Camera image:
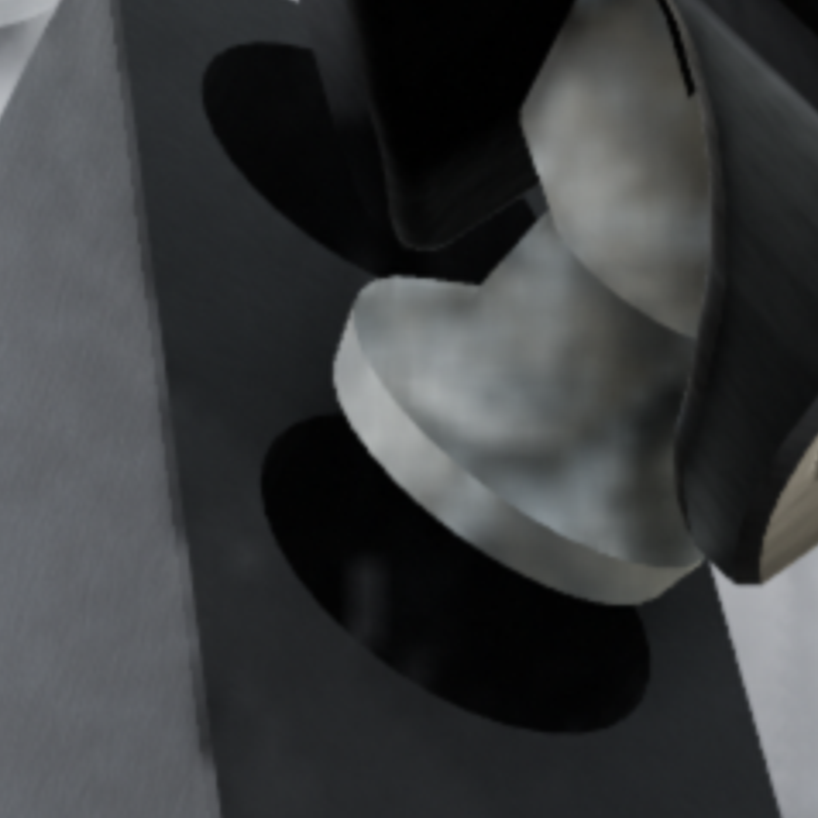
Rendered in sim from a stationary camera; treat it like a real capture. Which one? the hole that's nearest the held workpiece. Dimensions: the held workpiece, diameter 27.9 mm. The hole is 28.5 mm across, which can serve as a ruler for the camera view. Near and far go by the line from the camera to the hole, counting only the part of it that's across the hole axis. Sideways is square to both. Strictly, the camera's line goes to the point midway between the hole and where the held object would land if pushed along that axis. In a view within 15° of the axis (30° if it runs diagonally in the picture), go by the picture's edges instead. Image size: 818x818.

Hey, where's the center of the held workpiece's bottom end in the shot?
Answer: (504, 467)
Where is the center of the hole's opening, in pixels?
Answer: (459, 569)
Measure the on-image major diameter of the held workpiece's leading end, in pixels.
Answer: 414 px
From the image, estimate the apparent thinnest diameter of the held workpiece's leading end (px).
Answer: 160 px
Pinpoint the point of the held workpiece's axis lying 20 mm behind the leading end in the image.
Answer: (683, 216)
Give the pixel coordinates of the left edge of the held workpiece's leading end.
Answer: (336, 344)
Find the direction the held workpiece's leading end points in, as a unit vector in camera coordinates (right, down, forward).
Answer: [-0.51, 0.65, 0.56]
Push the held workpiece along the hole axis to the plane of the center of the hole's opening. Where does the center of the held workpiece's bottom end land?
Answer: (476, 508)
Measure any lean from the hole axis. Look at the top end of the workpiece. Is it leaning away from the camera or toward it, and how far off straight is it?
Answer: Away from the camera, 6 degrees
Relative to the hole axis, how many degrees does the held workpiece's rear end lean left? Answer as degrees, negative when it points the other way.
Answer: -1
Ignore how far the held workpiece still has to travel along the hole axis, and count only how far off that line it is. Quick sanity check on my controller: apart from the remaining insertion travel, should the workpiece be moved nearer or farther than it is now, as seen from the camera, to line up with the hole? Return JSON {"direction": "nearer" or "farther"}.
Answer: {"direction": "nearer"}
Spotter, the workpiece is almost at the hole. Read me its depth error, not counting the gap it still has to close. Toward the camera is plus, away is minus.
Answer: -8 mm
